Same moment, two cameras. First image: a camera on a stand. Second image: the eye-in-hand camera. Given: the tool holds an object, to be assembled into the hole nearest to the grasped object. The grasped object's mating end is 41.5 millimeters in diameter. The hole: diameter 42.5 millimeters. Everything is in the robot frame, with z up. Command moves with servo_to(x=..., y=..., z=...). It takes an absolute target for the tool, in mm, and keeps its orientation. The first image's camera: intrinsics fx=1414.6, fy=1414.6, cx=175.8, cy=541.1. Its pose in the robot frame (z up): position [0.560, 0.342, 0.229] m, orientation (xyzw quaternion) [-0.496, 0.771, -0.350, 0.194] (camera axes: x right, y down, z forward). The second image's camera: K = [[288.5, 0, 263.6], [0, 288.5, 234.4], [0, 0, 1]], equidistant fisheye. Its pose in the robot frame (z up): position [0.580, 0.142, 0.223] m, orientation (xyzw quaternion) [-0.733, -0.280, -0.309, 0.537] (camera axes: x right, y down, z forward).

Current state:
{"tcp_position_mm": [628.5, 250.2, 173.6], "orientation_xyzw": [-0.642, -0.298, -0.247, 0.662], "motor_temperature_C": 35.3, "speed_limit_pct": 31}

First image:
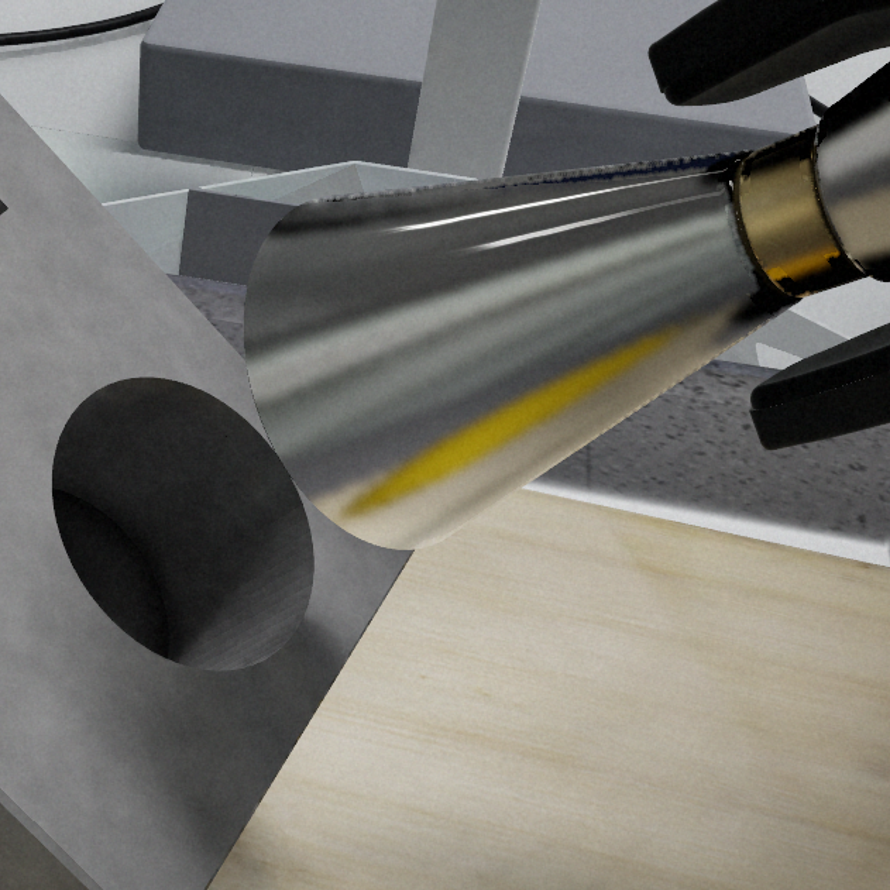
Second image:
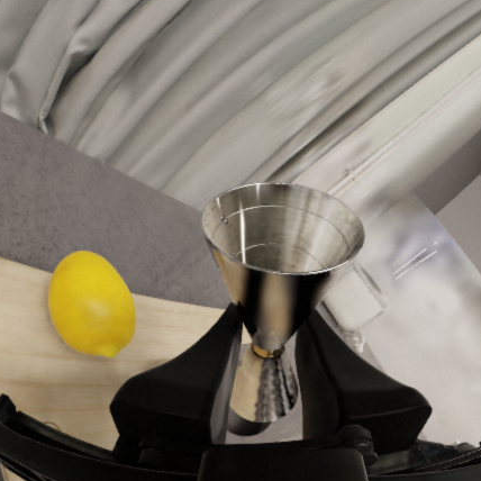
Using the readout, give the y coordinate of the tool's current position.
250.2
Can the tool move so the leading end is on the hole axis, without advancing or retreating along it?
servo_to(x=626.6, y=250.6, z=172.6)
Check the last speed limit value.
31%
